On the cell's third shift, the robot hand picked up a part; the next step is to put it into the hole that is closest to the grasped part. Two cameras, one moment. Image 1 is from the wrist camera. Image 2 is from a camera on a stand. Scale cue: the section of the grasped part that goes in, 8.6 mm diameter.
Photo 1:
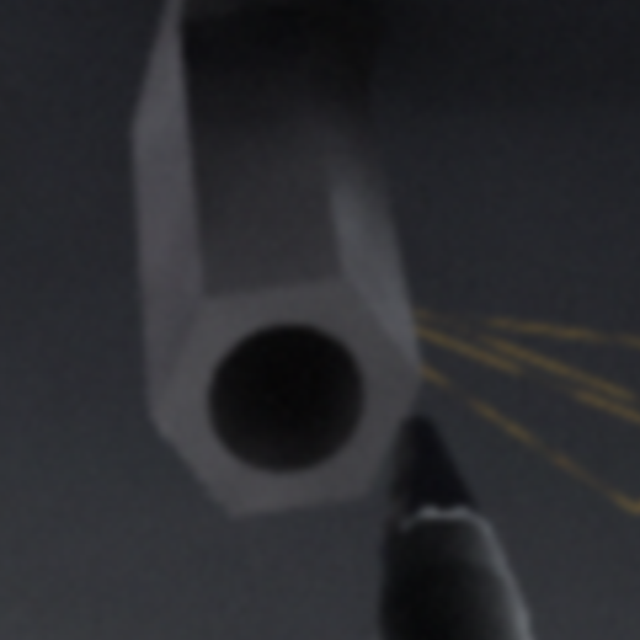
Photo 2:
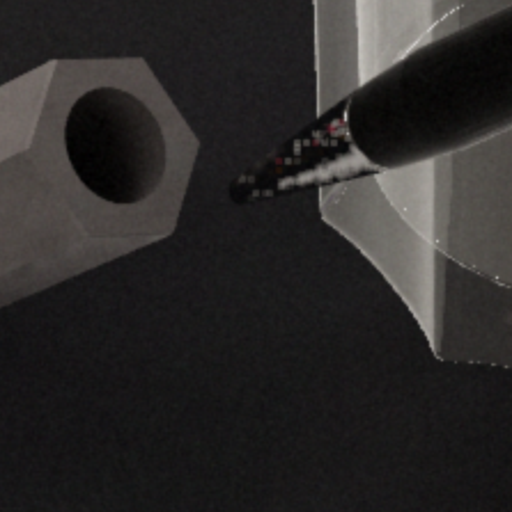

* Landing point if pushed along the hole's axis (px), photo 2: [125, 241]
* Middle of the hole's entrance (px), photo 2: [115, 145]
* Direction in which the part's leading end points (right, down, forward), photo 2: [-0.54, 0.26, 0.80]
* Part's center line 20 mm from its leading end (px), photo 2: [383, 125]
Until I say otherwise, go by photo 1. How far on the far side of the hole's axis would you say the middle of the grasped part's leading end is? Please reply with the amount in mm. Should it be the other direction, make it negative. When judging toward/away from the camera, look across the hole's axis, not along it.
-3
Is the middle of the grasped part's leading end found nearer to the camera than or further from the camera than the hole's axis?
Nearer
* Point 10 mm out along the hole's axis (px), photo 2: [181, 114]
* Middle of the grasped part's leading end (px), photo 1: [417, 431]
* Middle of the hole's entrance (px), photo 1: [286, 399]
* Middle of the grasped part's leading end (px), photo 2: [238, 192]
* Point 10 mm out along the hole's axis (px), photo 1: [294, 459]
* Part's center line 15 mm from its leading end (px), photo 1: [434, 533]
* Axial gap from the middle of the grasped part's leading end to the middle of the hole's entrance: 17 mm
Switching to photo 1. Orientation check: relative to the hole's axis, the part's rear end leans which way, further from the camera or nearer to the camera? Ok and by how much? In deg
Further, 1°
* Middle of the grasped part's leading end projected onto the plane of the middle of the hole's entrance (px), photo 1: [398, 331]
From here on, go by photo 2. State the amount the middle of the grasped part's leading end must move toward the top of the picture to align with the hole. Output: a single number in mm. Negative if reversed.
+8
